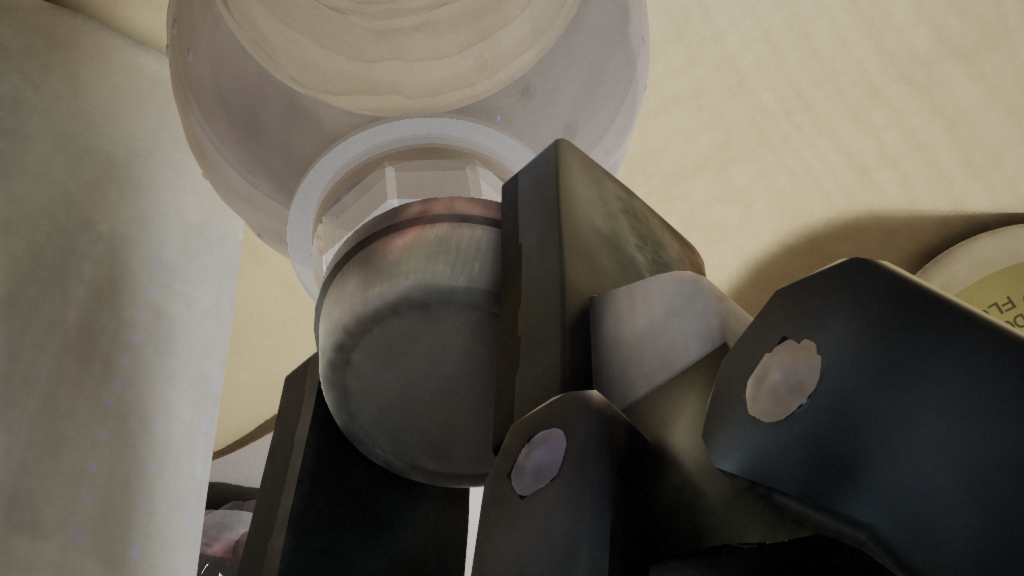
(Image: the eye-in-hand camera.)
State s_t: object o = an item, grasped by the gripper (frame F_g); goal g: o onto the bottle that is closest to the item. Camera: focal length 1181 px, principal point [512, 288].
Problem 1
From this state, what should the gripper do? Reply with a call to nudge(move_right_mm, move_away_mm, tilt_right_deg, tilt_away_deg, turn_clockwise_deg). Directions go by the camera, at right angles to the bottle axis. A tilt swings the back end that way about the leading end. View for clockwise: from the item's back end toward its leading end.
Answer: nudge(-2.6, -0.3, 8, 4, 0)
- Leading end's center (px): [462, 321]
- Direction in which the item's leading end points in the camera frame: [0.03, -0.58, 0.81]
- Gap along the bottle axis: 5.5 mm
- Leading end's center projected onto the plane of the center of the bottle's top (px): [458, 288]
